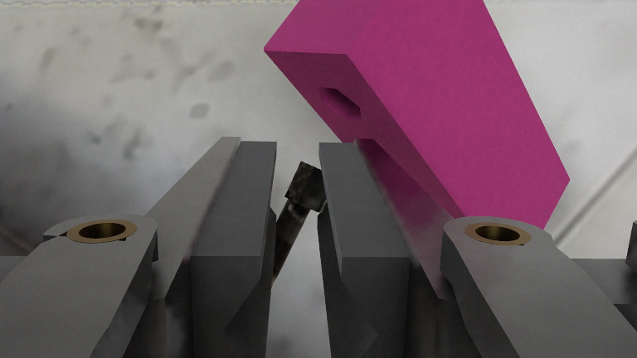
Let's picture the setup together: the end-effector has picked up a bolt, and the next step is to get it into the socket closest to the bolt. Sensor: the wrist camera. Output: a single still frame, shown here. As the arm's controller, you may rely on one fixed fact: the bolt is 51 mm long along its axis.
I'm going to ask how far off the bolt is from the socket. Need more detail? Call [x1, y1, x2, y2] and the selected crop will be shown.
[210, 0, 530, 320]
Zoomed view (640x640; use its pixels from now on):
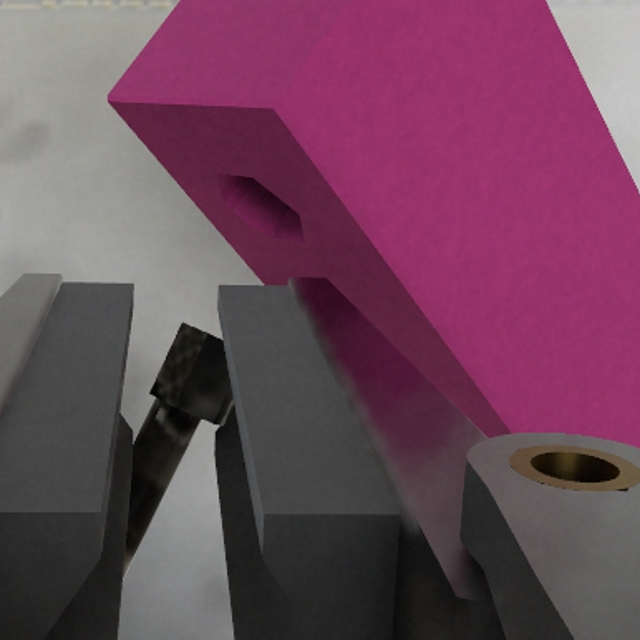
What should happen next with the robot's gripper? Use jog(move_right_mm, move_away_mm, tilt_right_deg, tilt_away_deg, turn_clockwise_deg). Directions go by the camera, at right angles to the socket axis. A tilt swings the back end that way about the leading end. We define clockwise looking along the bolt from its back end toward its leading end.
jog(-4.4, 3.1, -9, -14, 0)
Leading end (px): x=220, y=338
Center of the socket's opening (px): x=261, y=208
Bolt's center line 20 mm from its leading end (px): x=140, y=506
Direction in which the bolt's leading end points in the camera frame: [0.43, -0.90, 0.01]
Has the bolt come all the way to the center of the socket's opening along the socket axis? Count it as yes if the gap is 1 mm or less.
No
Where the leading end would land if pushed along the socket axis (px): x=299, y=222
